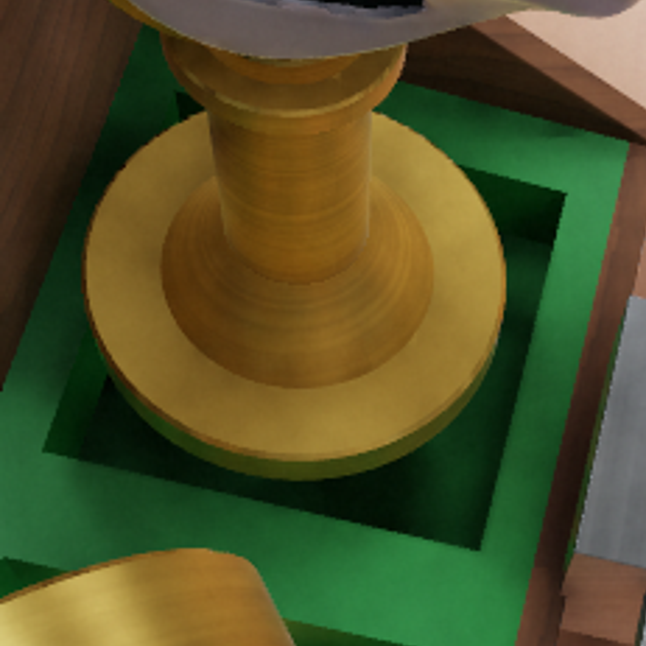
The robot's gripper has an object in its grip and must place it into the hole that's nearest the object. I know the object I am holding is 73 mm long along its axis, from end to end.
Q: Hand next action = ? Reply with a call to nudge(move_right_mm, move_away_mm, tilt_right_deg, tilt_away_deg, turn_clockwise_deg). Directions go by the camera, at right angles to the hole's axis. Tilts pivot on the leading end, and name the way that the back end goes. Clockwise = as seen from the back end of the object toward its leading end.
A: nudge(1.8, 0.1, -1, 0, 0)
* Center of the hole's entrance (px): [321, 313]
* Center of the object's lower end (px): [301, 296]
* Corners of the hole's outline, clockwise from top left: [172, 88], [569, 191], [481, 554], [38, 452]
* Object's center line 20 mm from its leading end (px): [295, 191]
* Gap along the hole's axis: 4 mm
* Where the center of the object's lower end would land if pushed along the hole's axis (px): [303, 315]
